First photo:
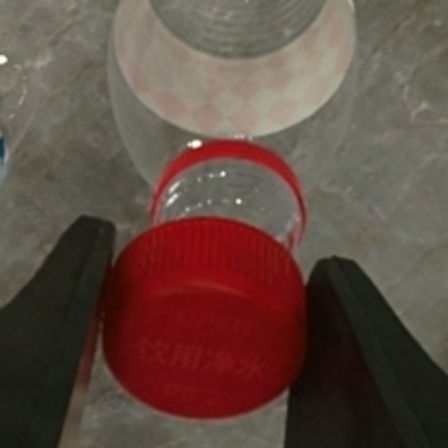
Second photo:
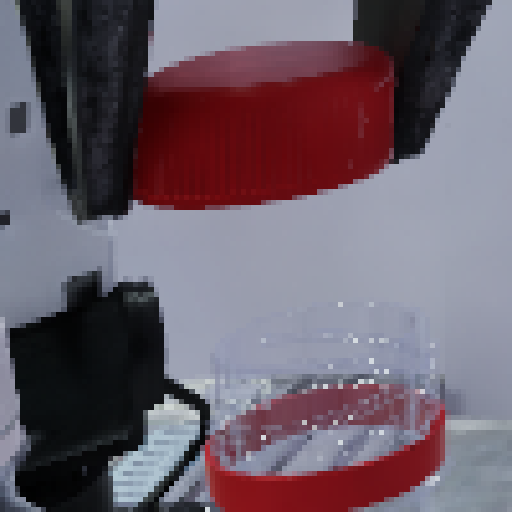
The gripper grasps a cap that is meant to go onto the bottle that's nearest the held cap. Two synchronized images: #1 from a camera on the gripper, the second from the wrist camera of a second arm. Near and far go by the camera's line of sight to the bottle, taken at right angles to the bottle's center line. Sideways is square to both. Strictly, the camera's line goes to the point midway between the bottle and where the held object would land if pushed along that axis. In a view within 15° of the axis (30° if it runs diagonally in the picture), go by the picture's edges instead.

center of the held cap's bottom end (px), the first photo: x=206, y=294
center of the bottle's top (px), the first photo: x=226, y=259
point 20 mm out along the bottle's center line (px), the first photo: x=223, y=338
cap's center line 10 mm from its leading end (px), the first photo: x=203, y=344
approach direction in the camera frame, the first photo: [0.02, -0.53, 0.85]
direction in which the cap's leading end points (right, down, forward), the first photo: [0.02, -0.58, 0.82]
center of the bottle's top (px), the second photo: x=319, y=332
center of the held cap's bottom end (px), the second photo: x=260, y=170
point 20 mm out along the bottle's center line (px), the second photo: x=315, y=165
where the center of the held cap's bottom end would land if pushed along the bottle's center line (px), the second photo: x=266, y=327
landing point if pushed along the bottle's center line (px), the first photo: x=211, y=221
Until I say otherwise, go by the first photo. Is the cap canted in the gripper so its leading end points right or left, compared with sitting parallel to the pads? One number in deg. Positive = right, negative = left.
0
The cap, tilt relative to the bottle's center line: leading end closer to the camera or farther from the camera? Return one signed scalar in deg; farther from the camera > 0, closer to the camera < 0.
-3
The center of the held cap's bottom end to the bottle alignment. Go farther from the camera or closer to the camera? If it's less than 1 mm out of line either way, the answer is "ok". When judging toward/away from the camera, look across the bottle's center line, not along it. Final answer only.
farther
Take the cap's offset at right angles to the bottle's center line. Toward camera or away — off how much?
7.6 mm toward the camera.
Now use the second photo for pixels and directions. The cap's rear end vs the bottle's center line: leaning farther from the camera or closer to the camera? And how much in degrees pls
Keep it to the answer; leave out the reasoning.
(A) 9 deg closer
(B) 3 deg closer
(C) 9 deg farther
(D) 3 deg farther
B
